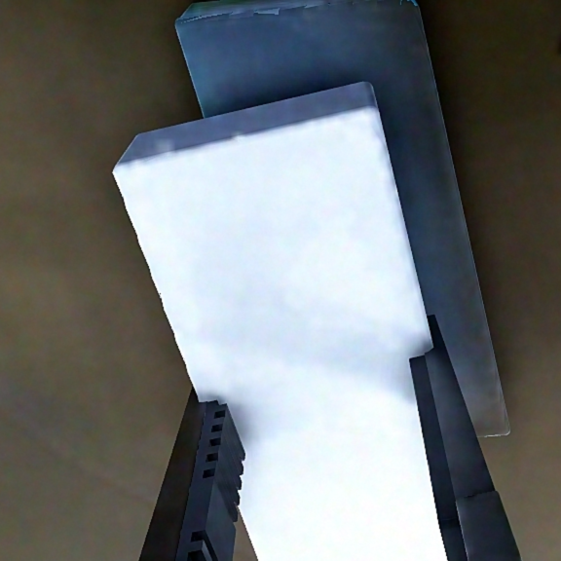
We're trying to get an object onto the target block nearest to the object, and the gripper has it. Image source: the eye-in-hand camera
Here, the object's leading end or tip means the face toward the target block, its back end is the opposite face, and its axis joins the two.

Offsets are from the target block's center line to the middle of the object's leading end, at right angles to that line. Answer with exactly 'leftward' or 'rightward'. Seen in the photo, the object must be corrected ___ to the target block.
rightward
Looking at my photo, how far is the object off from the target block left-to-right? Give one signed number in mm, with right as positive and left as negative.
-10.2 mm
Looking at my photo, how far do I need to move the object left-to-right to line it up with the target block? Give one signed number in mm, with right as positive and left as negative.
+10.2 mm
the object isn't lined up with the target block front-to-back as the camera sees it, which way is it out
back, away from the camera
